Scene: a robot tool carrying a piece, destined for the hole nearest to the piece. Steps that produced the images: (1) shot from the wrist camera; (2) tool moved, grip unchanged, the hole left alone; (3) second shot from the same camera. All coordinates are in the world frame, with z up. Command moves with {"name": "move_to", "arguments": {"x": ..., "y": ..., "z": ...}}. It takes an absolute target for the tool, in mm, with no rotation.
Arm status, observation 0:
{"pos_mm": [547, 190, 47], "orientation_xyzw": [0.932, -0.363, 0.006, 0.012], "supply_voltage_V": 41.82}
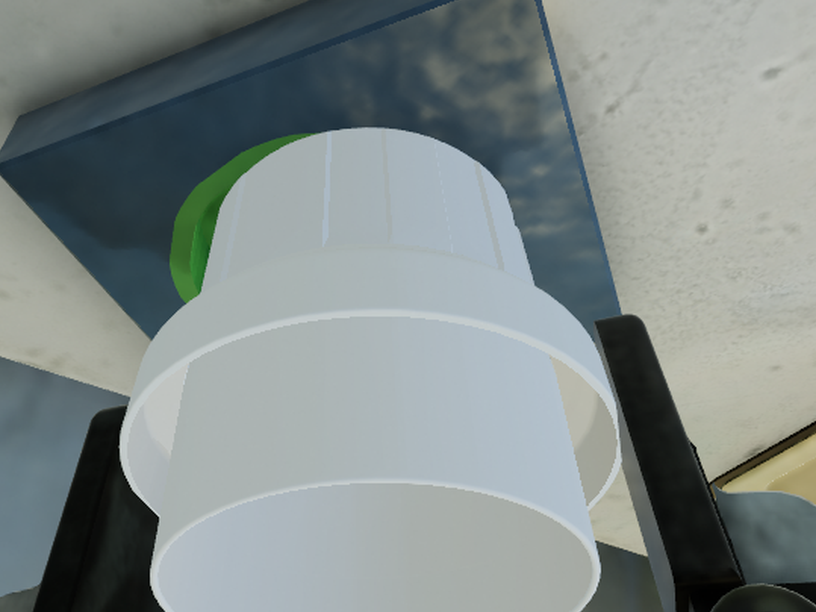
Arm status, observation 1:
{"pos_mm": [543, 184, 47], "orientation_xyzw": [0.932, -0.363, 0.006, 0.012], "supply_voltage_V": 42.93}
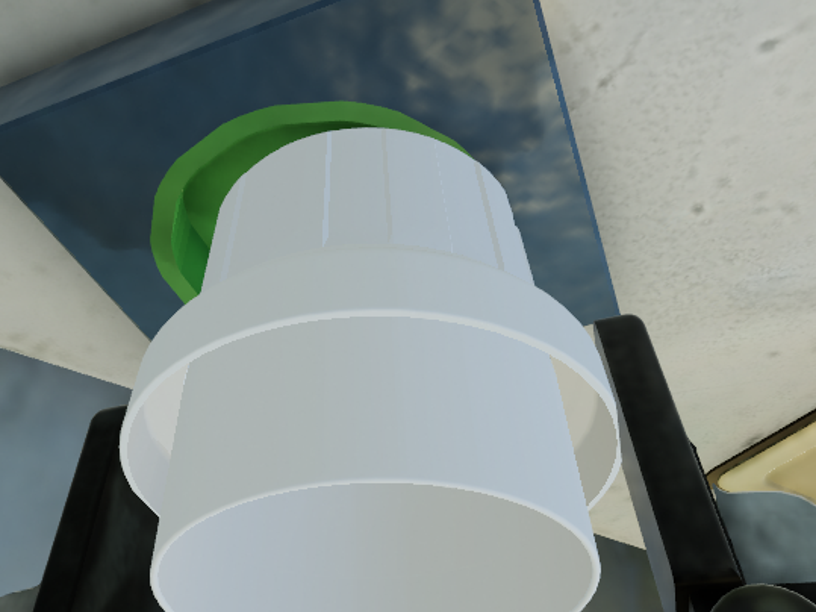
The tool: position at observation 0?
[547, 190, 47]
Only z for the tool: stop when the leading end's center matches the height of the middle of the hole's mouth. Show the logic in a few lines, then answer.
Now at [543, 184, 47]
Move by [0, 0, -3]
x: 543 + 0 = 543
y: 184 + 0 = 184
z: 47 - 3 = 44
Final answer: {"name": "move_to", "arguments": {"x": 543, "y": 184, "z": 44}}
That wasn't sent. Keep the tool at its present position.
{"name": "move_to", "arguments": {"x": 543, "y": 184, "z": 47}}
